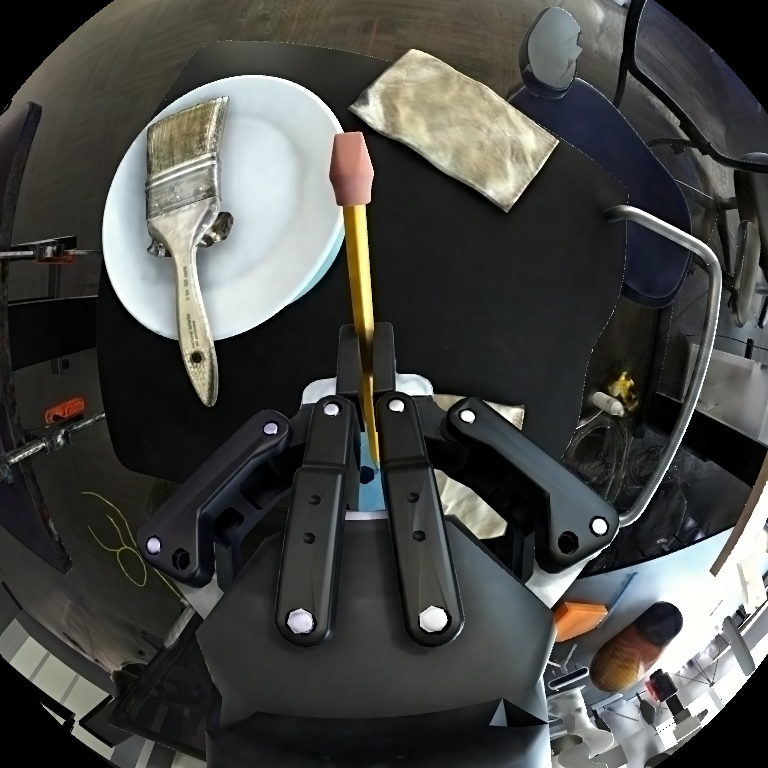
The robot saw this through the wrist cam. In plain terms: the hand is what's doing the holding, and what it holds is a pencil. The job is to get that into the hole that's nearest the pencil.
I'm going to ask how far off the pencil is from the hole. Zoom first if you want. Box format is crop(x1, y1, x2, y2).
crop(340, 430, 440, 530)
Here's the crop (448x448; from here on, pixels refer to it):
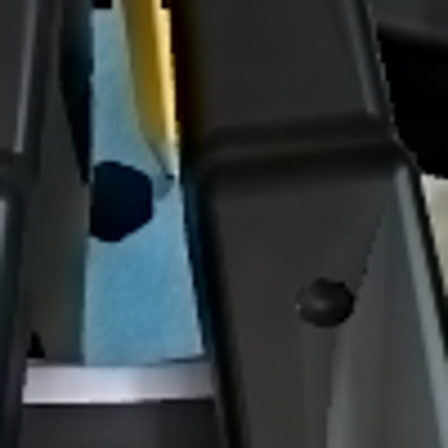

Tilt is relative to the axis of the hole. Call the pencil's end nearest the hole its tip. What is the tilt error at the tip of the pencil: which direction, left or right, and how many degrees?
Left, 2°

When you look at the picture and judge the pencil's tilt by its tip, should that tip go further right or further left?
The tip should go further right.

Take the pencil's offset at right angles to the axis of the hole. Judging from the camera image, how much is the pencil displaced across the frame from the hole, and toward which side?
9 mm toward the right

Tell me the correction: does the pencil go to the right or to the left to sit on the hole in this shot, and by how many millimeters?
To the left, 9 millimeters

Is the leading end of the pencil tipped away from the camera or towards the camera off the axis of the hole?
towards

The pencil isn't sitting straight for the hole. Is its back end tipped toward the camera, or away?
Away
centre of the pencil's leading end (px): (172, 179)
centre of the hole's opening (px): (110, 201)
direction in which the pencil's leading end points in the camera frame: [0.04, 0.75, 0.66]
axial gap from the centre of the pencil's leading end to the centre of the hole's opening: 0 mm
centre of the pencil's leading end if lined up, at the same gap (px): (109, 199)
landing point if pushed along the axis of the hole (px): (172, 181)
